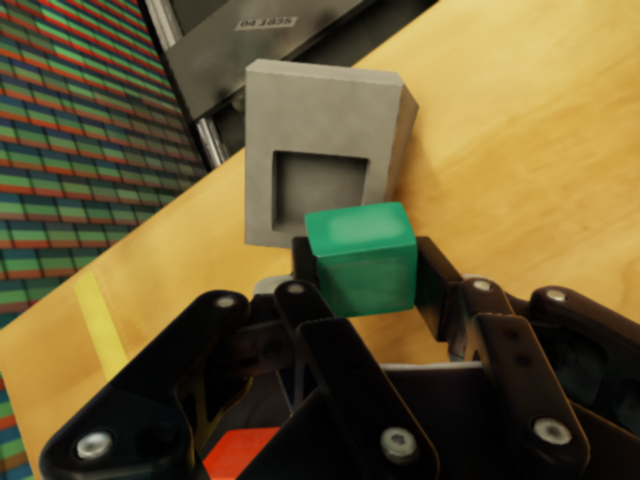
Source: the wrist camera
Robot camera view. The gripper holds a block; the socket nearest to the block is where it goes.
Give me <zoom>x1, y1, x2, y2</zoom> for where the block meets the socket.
<zoom>210, 90, 490, 370</zoom>
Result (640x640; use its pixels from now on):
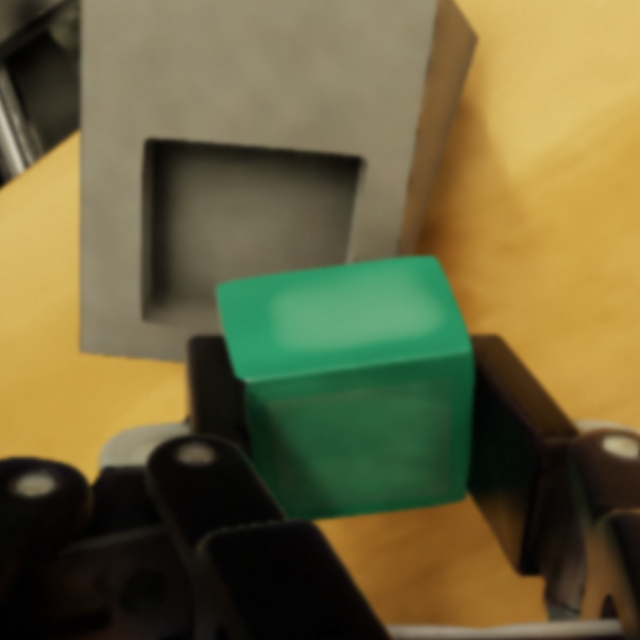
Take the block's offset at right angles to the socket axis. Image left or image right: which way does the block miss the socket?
Image right
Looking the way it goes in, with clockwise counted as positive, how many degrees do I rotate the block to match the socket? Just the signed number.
+10
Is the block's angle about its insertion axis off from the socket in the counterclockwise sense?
Yes.
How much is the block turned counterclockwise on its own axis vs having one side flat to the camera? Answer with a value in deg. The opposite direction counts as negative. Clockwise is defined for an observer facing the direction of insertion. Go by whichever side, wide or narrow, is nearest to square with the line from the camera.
-6
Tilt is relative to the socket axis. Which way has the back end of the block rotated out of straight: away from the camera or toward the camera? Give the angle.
Away from the camera, 13°
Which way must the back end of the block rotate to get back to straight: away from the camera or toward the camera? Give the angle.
Toward the camera, 13°
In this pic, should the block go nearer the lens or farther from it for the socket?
Nearer
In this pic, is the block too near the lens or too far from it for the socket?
Too far
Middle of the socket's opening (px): x=247, y=243
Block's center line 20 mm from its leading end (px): x=347, y=430
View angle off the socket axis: 23°
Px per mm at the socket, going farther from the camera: 5.1
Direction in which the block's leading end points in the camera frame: [-0.07, -0.66, 0.75]
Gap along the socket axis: 21 mm
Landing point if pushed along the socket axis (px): x=329, y=289
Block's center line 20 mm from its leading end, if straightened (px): x=331, y=407
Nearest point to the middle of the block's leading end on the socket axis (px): x=239, y=294
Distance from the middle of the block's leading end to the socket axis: 18 mm
